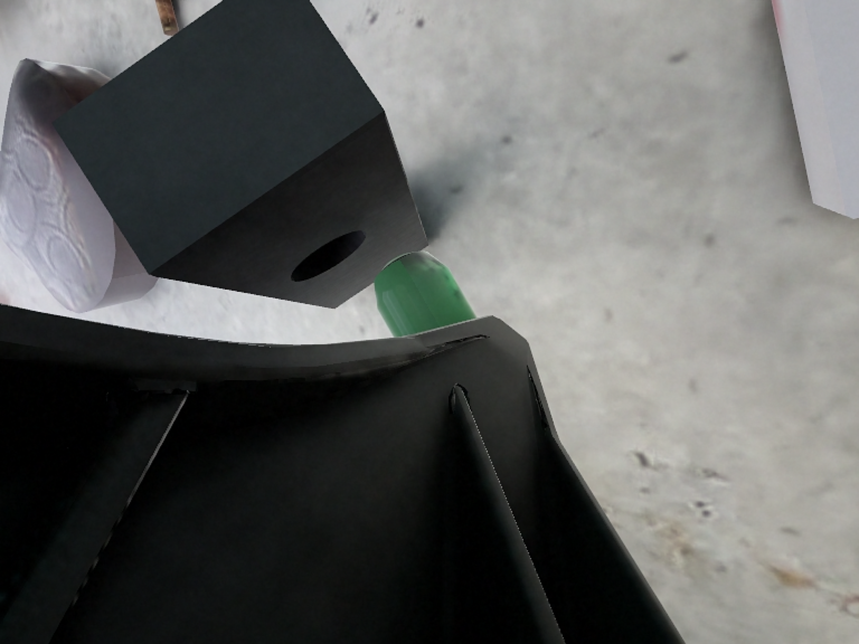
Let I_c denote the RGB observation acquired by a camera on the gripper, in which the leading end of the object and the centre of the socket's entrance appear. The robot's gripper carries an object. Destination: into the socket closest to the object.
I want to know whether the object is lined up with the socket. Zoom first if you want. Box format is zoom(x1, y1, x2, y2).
zoom(210, 80, 520, 390)
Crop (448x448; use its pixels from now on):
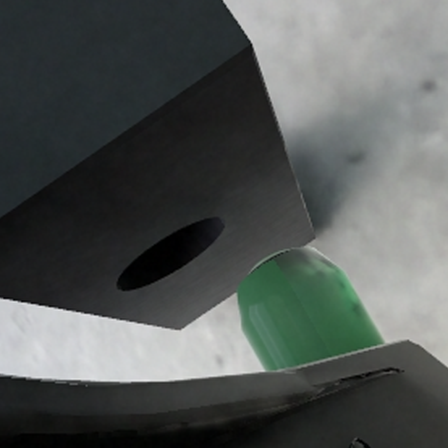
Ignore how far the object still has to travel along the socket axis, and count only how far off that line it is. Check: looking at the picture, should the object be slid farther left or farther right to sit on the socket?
Farther left
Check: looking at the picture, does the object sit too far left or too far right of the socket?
Too far right
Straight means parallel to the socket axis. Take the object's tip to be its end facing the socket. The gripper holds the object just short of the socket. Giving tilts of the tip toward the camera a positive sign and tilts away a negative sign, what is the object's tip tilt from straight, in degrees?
-6°
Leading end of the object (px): [270, 261]
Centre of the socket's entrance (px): [172, 254]
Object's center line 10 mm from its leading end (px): [301, 315]
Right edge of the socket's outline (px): [225, 220]
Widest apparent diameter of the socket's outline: 128 px
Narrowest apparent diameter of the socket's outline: 34 px
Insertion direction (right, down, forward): [-0.56, -0.83, 0.05]
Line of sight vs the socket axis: 75 deg
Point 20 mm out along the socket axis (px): [242, 360]
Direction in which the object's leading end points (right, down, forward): [-0.49, -0.86, 0.16]
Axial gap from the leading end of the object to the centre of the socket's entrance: 9.5 mm
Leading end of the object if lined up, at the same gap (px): [205, 304]
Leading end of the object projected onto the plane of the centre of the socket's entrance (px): [236, 211]
